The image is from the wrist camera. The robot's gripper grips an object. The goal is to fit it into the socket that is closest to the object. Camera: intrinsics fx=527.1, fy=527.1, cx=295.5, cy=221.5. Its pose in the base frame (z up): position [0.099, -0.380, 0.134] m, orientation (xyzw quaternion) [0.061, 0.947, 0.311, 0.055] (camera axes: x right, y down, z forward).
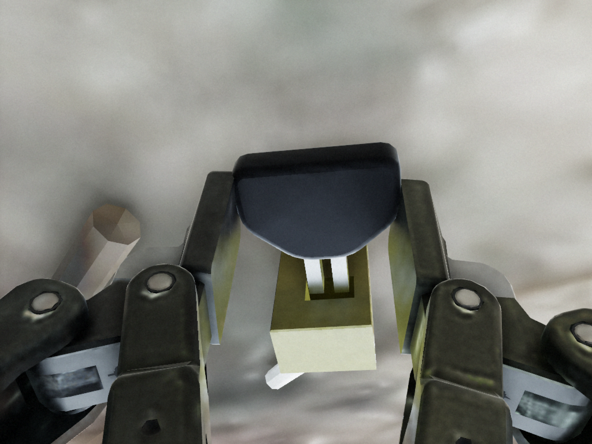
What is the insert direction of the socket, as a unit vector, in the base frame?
[0.00, 1.00, 0.00]

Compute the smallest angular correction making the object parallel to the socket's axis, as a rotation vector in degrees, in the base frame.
[0, 0, 1]

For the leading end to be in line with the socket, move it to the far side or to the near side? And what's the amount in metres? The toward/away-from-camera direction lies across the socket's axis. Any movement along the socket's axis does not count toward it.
far side, 0.0001 m

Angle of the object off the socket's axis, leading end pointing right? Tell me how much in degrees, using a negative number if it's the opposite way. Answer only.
-1

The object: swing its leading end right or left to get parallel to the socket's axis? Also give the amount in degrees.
right, 1°

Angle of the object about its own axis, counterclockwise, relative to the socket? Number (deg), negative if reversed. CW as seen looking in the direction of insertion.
0

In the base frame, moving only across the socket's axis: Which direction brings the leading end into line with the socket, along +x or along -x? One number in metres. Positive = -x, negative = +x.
-0.0001

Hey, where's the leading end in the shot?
(329,285)

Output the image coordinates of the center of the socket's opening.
(329,288)

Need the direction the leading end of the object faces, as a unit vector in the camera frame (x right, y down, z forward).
[0.13, 0.80, 0.59]

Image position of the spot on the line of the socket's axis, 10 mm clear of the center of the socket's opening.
(325,261)

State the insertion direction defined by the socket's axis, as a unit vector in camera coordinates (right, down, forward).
[0.15, 0.80, 0.58]

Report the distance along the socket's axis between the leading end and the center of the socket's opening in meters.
0.0011 m

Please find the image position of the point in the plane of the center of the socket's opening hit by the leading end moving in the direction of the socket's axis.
(329,288)
